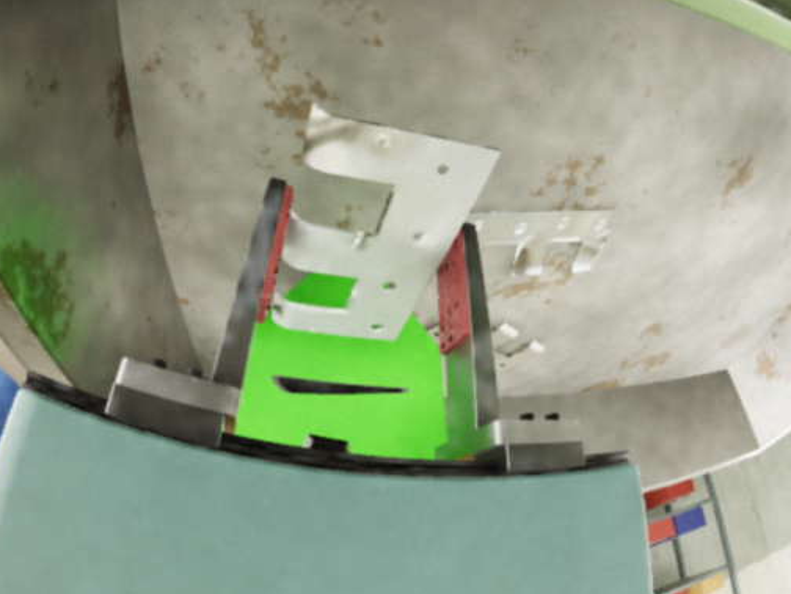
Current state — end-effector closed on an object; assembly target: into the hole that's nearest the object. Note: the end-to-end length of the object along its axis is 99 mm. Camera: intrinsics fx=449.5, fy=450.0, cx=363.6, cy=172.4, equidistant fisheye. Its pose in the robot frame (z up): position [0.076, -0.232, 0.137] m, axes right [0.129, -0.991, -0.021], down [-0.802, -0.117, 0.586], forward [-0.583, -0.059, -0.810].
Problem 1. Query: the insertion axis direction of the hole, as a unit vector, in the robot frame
[-1.00, -0.01, 0.00]
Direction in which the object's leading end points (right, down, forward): [-0.25, 0.76, 0.60]
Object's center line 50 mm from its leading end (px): (363, 255)
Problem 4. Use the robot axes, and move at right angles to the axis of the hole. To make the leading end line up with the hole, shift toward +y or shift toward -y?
-y
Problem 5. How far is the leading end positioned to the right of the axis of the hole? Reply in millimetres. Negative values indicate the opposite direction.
-6
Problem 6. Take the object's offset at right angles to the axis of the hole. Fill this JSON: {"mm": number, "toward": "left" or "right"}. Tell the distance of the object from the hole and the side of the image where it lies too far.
{"mm": 6, "toward": "left"}
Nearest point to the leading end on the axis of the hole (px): (344, 363)
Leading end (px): (333, 332)
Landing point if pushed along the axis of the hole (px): (329, 362)
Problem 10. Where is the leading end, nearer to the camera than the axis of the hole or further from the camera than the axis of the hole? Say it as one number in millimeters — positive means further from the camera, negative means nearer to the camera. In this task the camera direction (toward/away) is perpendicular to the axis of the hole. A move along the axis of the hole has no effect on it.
14
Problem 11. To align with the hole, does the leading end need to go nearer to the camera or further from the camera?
Nearer
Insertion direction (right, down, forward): [-0.12, 0.80, 0.58]
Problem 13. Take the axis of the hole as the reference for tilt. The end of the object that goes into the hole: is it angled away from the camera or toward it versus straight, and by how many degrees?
Away from the camera, 1.8°
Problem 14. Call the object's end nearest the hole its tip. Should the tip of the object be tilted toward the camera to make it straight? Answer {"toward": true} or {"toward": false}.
{"toward": true}
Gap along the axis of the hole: 25 mm
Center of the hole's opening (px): (339, 391)
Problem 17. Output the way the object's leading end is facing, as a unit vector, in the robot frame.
[-0.99, 0.12, -0.04]
